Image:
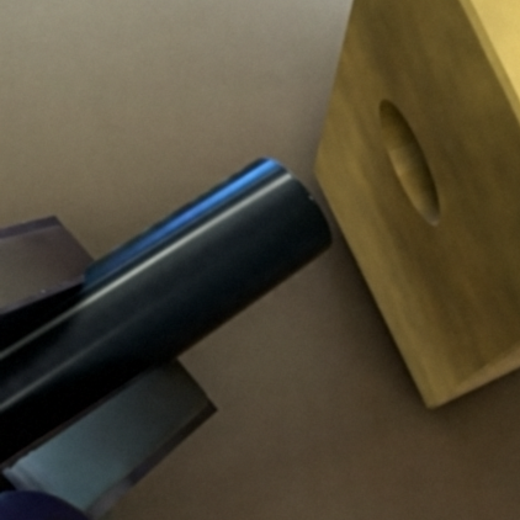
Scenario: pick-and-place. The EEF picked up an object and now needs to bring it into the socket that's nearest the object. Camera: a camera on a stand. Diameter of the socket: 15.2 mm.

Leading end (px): x=295, y=203
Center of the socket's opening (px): x=409, y=162
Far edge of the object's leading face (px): x=279, y=211
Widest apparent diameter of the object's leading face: 116 px
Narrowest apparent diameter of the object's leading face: 37 px
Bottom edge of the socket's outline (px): x=435, y=225
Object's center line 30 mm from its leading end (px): x=24, y=384
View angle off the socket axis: 77°
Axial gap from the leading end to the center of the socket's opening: 13 mm
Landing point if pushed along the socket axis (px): x=413, y=159
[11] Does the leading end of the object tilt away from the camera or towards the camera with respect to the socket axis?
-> Away
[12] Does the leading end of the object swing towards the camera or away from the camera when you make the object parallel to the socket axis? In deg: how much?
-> Towards, 10°
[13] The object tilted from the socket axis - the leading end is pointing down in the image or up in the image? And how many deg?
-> Up, 13°
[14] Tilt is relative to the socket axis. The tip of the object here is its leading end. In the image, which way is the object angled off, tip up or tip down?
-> Tip up
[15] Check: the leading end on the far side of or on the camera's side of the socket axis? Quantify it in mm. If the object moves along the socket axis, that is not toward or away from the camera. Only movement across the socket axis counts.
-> Camera's side, 2 mm
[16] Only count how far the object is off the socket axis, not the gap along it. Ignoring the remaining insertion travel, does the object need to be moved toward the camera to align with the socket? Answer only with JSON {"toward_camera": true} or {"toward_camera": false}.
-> {"toward_camera": false}
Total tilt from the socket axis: 17°
